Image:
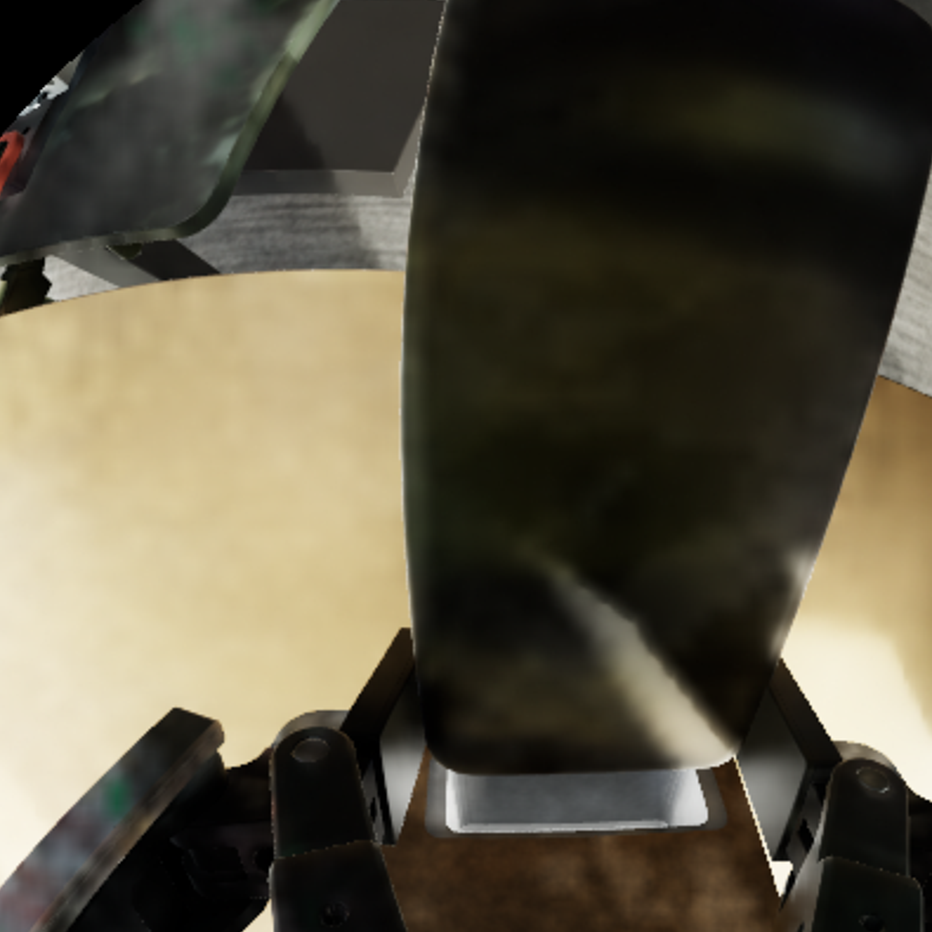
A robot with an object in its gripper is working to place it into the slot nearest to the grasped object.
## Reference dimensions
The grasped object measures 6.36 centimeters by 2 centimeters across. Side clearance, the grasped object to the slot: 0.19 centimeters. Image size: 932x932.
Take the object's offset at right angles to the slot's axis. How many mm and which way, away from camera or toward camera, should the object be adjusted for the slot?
8.6 mm away from the camera.

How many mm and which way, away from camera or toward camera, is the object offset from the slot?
8.6 mm toward the camera.

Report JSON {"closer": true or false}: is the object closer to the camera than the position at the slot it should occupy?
{"closer": true}
